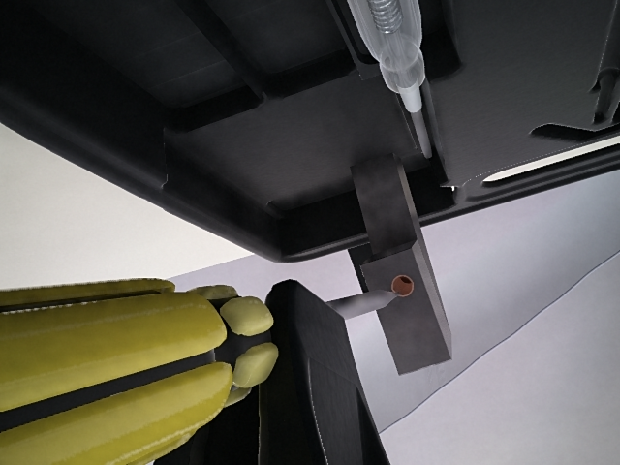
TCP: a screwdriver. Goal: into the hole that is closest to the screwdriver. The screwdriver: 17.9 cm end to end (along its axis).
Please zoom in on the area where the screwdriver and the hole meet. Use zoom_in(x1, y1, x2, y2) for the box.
zoom_in(340, 240, 440, 340)
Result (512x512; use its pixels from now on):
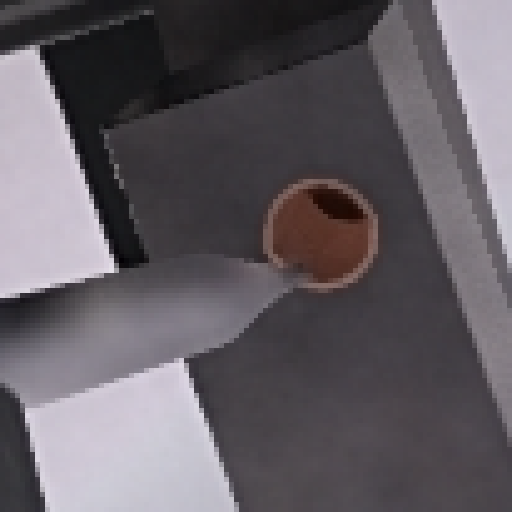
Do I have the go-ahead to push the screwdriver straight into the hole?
No. Swing the screwdriver's rear end 11° right and 4° down in the image, pivoting on its leading end. Move the screwdriver 2.5 mm right and 1.9 mm up in the image. Then guide it straight in.
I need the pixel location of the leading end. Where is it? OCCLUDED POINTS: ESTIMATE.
(267, 282)
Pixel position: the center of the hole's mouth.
(321, 234)
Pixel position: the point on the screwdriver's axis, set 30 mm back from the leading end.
(96, 331)
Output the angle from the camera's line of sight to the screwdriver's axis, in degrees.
16°
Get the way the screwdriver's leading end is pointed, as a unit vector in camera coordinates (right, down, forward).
[0.39, 0.01, 0.92]
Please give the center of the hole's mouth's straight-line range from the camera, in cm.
19.0 cm
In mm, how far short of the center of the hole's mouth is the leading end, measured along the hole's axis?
Unclear when looking along the axis: probably 0 to 11 mm. A side view would settle it.
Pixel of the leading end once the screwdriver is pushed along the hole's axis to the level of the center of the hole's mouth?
(276, 266)
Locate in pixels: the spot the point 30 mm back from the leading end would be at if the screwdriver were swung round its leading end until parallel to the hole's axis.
(212, 381)
